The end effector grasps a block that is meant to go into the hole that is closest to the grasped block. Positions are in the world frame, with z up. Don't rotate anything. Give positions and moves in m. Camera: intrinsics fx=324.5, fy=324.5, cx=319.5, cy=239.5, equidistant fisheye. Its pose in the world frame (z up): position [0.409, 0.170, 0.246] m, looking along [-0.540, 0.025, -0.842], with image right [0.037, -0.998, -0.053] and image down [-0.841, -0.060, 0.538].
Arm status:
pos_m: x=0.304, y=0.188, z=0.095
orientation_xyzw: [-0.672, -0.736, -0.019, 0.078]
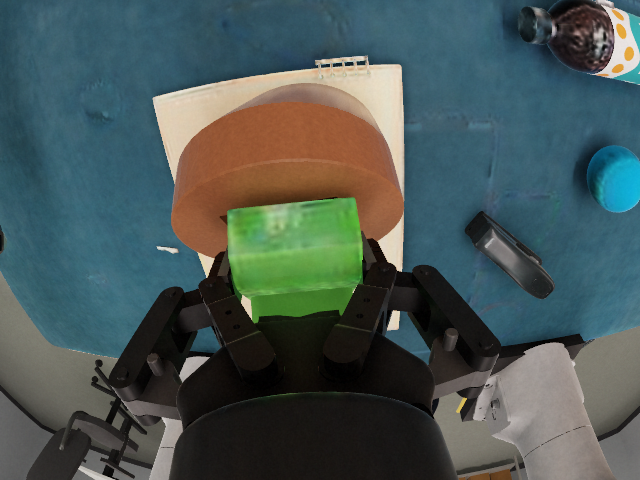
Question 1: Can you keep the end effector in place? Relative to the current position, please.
x=0.000, y=0.000, z=0.000
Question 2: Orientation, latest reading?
[-0.672, -0.736, -0.019, 0.078]
